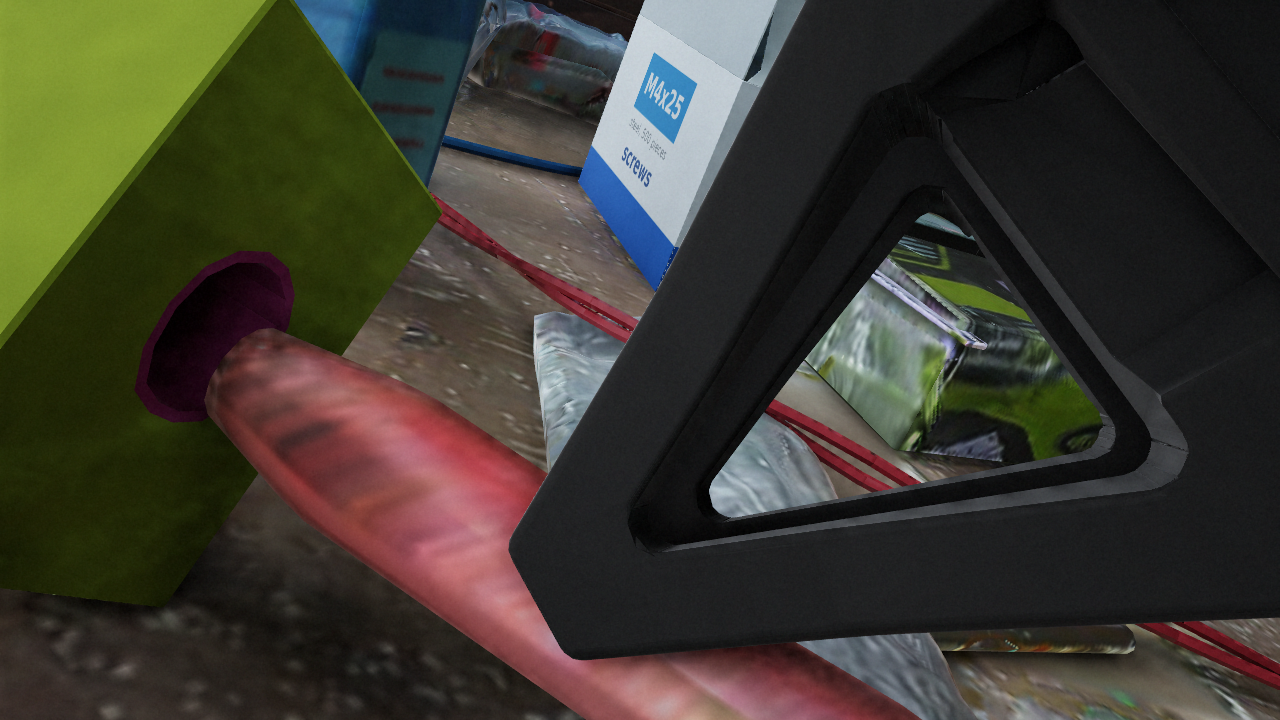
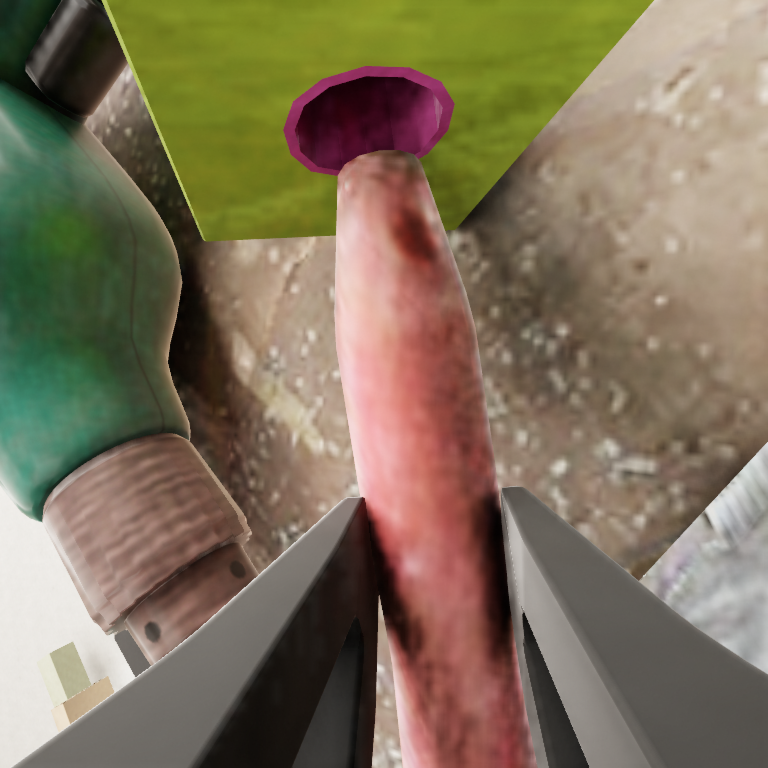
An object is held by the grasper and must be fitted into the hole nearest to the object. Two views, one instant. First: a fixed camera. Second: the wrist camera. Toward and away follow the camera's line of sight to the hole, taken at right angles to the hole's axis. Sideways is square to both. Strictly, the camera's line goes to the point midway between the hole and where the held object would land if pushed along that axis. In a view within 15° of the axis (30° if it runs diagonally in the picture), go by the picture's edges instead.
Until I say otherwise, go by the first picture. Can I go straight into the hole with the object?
Not yet. Shift the object 2.1 mm up in the image and 1.3 mm towards the camera. Then push it straight in.
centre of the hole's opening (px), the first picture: (220, 338)
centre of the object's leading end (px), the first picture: (246, 373)
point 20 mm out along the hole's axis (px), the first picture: (337, 412)
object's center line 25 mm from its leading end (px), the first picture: (394, 474)
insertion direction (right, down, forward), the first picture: [-0.84, -0.47, 0.27]
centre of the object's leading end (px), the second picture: (378, 175)
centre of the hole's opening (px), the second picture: (368, 131)
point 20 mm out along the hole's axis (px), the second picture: (386, 268)
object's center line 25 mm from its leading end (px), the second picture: (402, 343)
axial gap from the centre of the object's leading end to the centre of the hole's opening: 5.3 mm
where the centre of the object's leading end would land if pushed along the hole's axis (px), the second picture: (374, 140)
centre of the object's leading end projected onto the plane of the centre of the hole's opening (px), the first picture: (216, 354)

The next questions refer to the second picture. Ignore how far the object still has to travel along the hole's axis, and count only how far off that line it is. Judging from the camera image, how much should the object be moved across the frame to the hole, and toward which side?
0.7 mm toward the left

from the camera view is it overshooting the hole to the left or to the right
to the right

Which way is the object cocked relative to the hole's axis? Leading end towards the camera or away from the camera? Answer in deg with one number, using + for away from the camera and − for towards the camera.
-1.5

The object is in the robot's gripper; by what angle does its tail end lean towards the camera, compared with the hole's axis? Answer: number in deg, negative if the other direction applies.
-1.5

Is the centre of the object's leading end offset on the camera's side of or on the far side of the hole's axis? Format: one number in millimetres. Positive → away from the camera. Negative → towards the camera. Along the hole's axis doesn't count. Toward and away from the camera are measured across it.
2.3

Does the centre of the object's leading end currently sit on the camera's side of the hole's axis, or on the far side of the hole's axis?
far side
